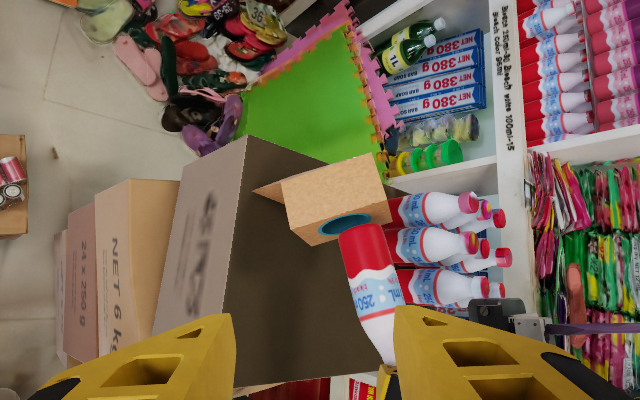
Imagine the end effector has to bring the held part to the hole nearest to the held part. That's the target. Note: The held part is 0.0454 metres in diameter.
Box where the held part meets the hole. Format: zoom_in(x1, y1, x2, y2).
zoom_in(220, 150, 440, 370)
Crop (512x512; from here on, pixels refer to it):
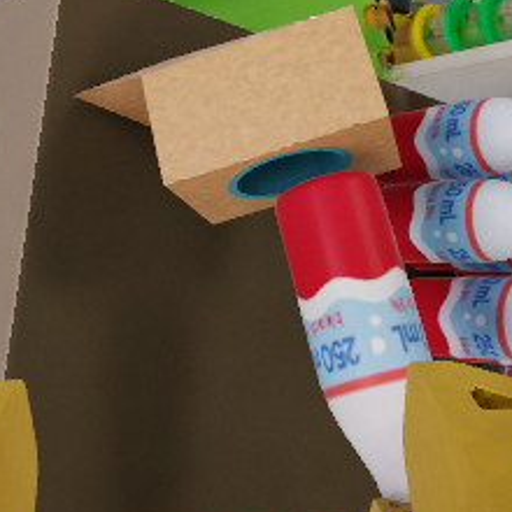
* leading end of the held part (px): (324,187)
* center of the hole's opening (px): (290,174)
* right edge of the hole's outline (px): (344,159)
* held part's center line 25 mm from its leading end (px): (339,243)
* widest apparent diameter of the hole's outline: 111 px
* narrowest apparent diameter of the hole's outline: 35 px
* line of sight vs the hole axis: 71°
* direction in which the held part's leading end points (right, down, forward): [-0.22, -0.90, 0.38]
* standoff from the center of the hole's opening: 7.8 mm
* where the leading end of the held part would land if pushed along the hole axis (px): (319,171)
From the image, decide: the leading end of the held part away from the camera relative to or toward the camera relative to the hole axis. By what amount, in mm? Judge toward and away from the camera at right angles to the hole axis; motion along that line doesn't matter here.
Unclear from this view: probably between 3.0 mm toward and 11.0 mm away. I'd look again from closer, or from another side.
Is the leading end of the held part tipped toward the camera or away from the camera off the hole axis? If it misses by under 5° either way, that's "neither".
neither
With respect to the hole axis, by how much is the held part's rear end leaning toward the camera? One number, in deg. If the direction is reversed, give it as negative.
-1
